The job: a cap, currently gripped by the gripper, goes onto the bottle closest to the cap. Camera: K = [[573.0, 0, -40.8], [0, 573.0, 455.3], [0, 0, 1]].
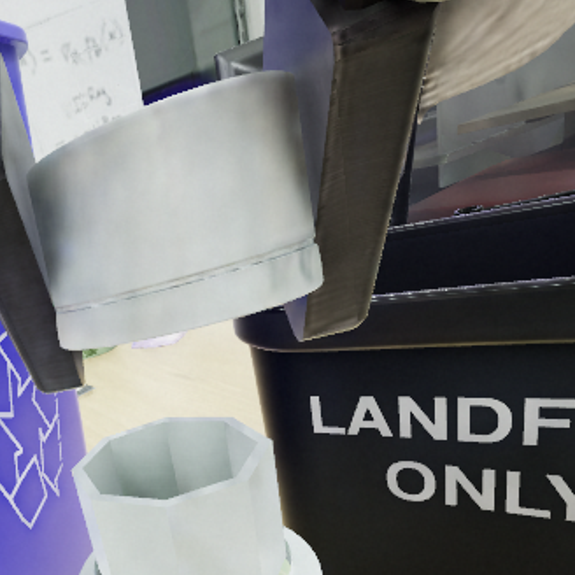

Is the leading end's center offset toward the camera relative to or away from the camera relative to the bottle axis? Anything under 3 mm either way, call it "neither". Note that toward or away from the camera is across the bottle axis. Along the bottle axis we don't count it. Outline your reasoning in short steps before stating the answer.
Leading end at (181, 316), bottle at (164, 455)
Gap along the axis ≈ 16.4 mm
Pushed straight on, it lands at (203, 435)
Its miss has a component of 13.4 px away from the camera
Scale that way ≈ 3.42 px/mm
Offset = 13.4 / 3.42 = 3.9 mm
Final answer: Away

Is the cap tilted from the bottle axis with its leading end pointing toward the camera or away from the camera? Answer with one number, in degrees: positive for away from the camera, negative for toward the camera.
-8

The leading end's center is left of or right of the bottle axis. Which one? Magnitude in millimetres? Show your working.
Leading end at (181, 316), bottle at (164, 455)
Gap along the axis ≈ 16.4 mm
Pushed straight on, it lands at (203, 435)
Its miss has a component of 41.2 px right
Scale that way ≈ 8.22 px/mm
Offset = 41.2 / 8.22 = 5.0 mm
Final answer: 5.0 mm right

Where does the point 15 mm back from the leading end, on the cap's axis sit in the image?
(158, 186)

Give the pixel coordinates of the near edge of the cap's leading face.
(190, 331)

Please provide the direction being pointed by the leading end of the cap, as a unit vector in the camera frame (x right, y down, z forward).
[0.28, 0.93, 0.24]
